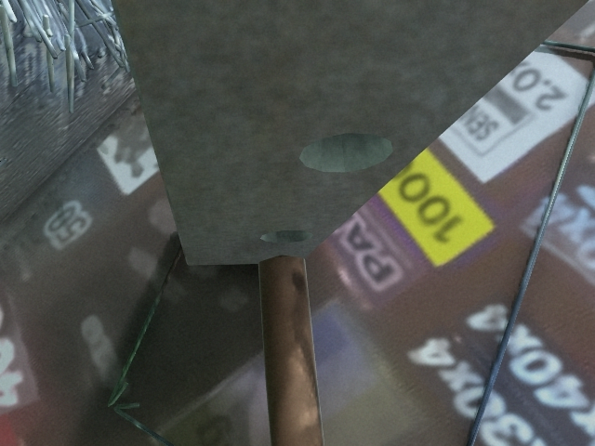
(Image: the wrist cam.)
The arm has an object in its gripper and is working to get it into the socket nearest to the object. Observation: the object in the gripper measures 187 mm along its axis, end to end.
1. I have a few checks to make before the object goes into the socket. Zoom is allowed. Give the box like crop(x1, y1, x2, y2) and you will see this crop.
crop(190, 176, 460, 446)
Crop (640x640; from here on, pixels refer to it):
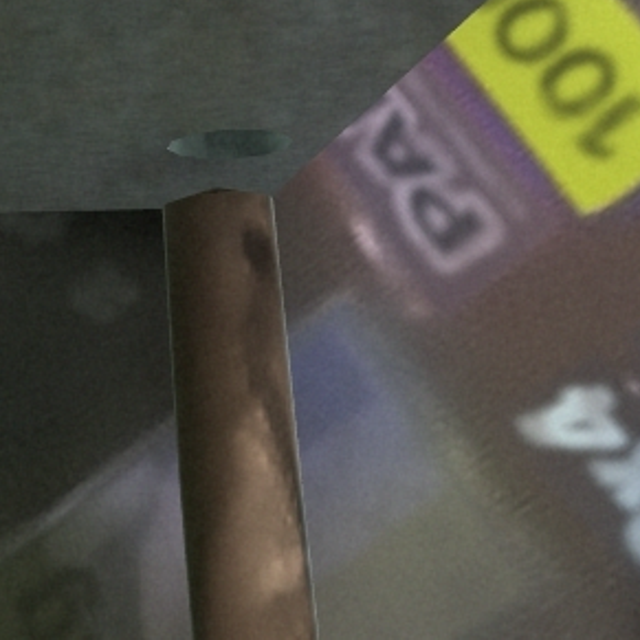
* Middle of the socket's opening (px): (230, 145)
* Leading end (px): (219, 187)
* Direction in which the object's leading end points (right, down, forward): [-0.07, -0.96, 0.27]
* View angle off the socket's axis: 76°
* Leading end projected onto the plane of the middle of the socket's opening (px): (217, 150)

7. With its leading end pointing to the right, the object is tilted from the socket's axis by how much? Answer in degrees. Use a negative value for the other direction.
-1

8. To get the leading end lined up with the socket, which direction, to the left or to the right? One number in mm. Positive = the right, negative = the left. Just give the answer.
2

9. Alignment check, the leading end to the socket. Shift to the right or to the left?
Right
